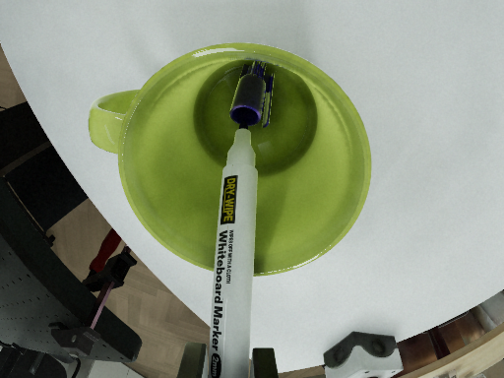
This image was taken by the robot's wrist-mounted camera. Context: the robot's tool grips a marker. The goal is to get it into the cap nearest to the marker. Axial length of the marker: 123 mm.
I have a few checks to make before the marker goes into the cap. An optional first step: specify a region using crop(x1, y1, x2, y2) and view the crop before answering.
crop(210, 70, 310, 170)
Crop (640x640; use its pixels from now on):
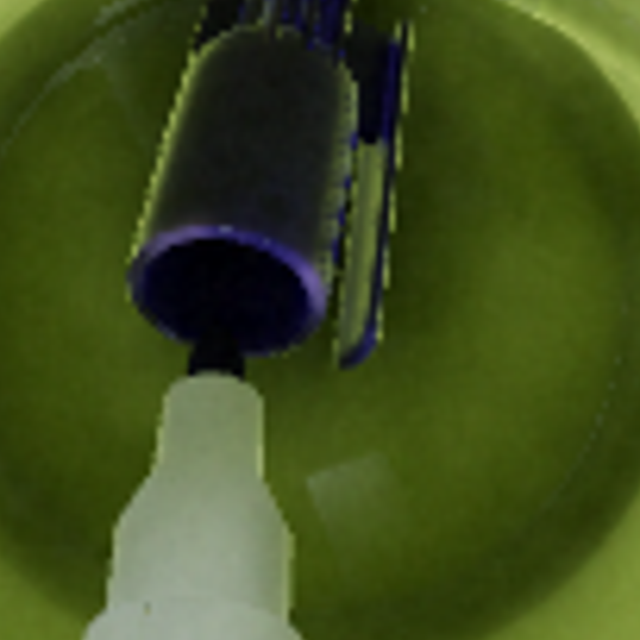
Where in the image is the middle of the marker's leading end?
(219, 326)
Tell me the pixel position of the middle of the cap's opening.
(225, 297)
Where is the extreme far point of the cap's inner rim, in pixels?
(214, 349)
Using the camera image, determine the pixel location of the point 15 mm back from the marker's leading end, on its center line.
(207, 486)
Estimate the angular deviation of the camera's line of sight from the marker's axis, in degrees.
50
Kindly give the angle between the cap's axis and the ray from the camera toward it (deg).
50
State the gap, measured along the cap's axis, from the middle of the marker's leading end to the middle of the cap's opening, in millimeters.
1.6
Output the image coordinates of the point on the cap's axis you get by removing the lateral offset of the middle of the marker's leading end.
(222, 312)
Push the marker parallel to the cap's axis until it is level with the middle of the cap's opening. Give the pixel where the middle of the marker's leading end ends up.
(223, 310)
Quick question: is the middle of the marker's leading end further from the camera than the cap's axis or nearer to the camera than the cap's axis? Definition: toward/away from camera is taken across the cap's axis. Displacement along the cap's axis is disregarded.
further
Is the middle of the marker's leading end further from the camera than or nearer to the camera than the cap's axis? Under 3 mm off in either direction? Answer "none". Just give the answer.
none
